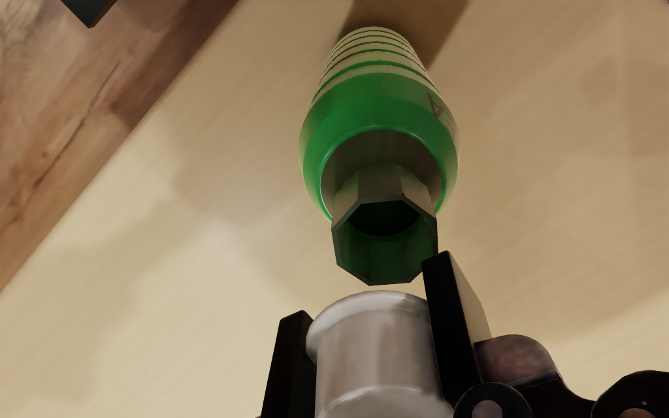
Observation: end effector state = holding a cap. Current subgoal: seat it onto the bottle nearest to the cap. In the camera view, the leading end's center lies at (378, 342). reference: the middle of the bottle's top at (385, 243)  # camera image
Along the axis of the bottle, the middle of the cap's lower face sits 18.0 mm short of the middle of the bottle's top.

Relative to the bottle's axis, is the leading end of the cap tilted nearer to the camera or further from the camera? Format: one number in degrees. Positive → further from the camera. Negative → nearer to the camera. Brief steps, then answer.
Leading end at (378, 342)
10 mm back along its center line: (382, 377)
If it were straight, that would be at (380, 374)
The difference has a component of 2.7 px further from the camera
At about 3.12 px/mm, that's 2.7 / 3.12 = 0.9 mm
Its rear end leans asin(0.9 / 10) = 5° that way, so its leading end points nearer to the camera
Answer: -5
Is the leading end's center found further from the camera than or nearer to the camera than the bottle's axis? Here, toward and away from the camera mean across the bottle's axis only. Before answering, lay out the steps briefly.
Leading end at (378, 342), bottle at (385, 243)
Gap along the axis ≈ 18.0 mm
Pushed straight on, it lands at (376, 296)
Its miss has a component of 51.8 px further from the camera
Scale that way ≈ 3.0 px/mm
Offset = 51.8 / 3.0 = 17.3 mm
Answer: Further
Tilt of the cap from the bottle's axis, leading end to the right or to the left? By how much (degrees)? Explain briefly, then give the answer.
Leading end at (378, 342)
10 mm back along its center line: (382, 377)
If it were straight, that would be at (380, 374)
The difference has a component of 1.9 px to the right
At about 4.41 px/mm, that's 1.9 / 4.41 = 0.4 mm
Its rear end leans asin(0.4 / 10) = 2° that way, so its leading end points to the left
Answer: Left, 2°
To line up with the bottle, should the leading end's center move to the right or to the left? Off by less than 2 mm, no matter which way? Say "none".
Right
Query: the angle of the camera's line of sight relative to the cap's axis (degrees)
50°
